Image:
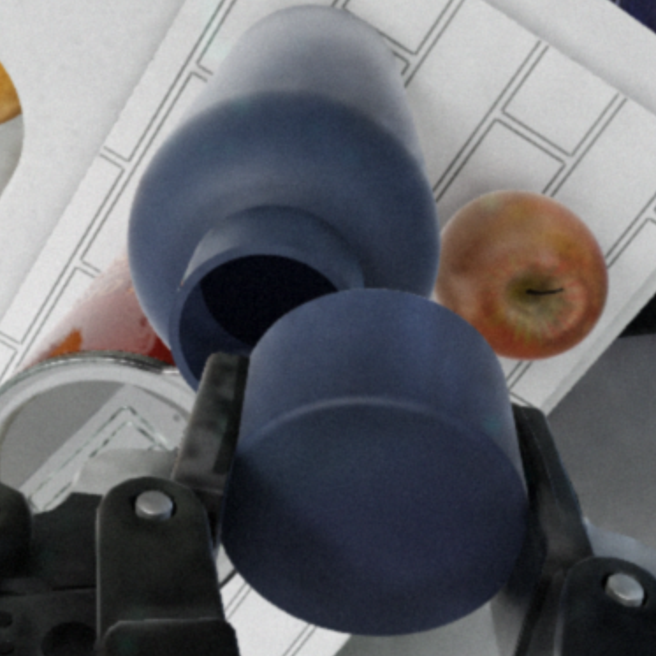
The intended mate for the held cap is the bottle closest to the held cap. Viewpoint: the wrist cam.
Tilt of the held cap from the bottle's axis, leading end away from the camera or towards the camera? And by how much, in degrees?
towards, 7°
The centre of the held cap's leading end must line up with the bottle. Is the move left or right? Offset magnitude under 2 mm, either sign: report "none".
left
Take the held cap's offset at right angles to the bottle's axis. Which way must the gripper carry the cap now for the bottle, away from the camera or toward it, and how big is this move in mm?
Away from the camera, 1 mm.
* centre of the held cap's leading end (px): [373, 400]
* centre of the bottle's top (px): [266, 336]
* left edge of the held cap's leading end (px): [242, 387]
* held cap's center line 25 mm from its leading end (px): [370, 511]
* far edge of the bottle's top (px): [261, 423]
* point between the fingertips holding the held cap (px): [367, 424]
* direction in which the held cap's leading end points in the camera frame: [0.09, -0.43, 0.90]
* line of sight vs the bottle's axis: 27°
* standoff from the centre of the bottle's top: 23 mm
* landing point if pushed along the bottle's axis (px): [370, 336]
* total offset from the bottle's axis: 19 mm
